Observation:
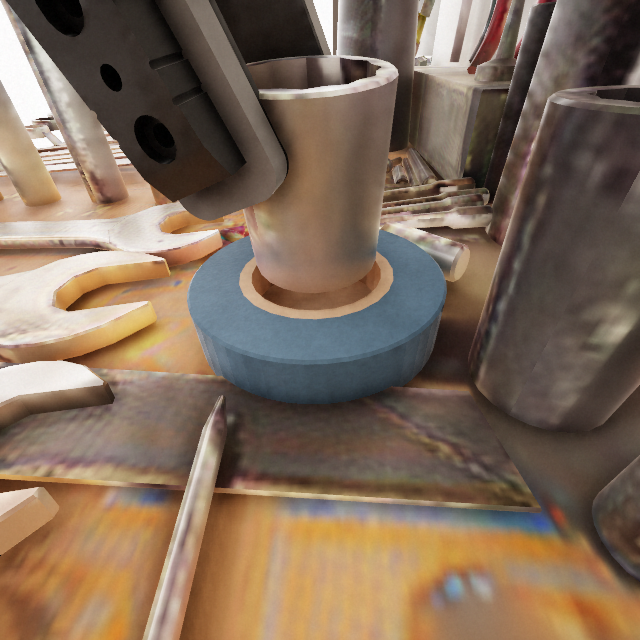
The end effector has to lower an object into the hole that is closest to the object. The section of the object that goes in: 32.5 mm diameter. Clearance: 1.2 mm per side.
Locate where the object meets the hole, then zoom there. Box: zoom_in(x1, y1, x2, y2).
zoom_in(160, 20, 510, 370)
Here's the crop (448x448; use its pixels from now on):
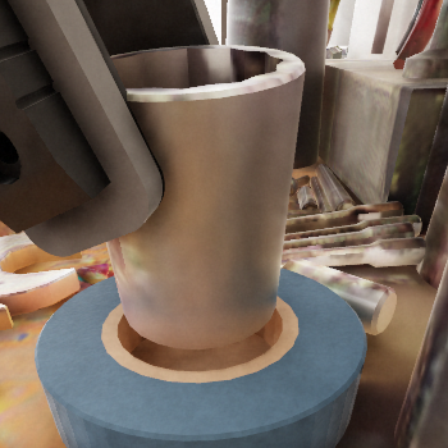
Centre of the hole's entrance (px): (199, 321)
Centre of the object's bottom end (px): (199, 299)
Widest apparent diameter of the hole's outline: 166 px
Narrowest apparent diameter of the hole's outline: 86 px
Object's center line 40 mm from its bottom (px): (184, 67)
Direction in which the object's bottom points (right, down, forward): [0.04, 0.69, 0.72]
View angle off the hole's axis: 59°
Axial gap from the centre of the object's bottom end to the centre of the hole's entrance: 4.0 mm
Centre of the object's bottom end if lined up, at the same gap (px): (198, 305)
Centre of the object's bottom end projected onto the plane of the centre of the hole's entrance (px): (200, 315)
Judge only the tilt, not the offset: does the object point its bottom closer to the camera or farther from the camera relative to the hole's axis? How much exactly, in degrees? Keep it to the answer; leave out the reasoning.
Farther, 7°
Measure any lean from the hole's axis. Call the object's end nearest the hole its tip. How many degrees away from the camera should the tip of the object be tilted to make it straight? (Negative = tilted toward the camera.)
-7°
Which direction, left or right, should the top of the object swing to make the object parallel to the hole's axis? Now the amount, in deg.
Right, 1°
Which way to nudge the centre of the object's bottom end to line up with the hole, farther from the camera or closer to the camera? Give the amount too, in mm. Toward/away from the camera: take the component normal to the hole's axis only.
Closer, 2.6 mm
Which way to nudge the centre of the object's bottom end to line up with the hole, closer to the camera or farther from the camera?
Closer
